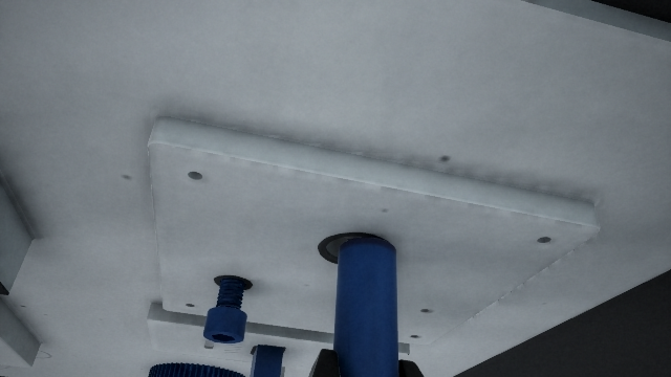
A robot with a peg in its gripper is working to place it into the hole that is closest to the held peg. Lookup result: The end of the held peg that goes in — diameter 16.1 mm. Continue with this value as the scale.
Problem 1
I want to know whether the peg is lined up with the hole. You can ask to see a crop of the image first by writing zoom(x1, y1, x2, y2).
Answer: zoom(220, 127, 470, 377)
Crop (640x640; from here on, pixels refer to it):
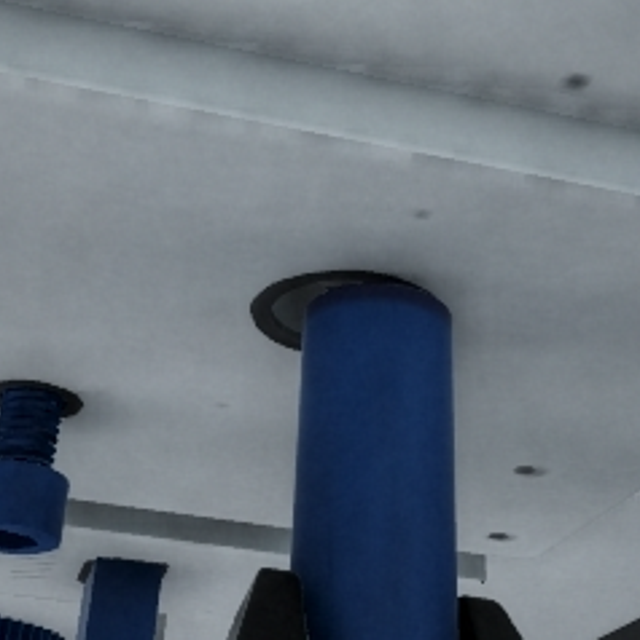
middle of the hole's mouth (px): (347, 317)
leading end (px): (377, 315)
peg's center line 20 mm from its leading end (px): (374, 493)
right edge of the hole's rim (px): (425, 320)
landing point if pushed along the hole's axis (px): (378, 305)
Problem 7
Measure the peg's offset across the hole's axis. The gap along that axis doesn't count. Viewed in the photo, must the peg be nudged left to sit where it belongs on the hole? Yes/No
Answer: Yes
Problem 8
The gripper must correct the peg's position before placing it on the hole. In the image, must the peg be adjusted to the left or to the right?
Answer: To the left
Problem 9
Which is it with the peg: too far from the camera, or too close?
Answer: Too close to the camera, 3.3 mm.
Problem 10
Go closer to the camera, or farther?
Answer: Farther.
